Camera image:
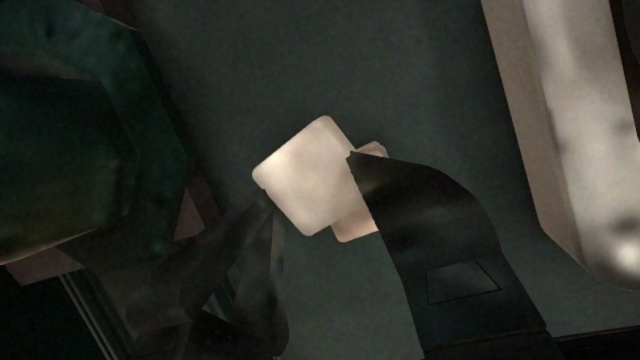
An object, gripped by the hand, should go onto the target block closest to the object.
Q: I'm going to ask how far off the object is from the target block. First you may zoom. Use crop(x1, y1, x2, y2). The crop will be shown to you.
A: crop(210, 70, 450, 310)
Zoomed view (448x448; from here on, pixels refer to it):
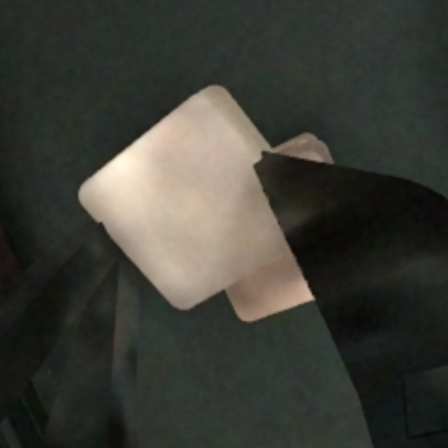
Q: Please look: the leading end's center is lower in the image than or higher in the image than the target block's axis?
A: Higher
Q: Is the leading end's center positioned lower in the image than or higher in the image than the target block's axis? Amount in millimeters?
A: Higher, 16.2 mm
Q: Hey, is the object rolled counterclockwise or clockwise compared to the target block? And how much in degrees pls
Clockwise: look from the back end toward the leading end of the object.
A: Counterclockwise, 10°
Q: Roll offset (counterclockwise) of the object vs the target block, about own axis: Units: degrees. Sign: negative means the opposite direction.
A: +10
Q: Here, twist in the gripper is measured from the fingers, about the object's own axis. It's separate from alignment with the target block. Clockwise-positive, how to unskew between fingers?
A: +16°
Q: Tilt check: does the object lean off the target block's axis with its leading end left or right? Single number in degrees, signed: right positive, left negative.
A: -7
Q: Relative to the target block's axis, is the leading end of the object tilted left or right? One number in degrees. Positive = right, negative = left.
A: -7
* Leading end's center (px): (206,187)
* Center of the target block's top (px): (275,242)
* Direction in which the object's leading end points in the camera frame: [0.16, -0.31, 0.94]
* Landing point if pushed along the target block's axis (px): (213,181)
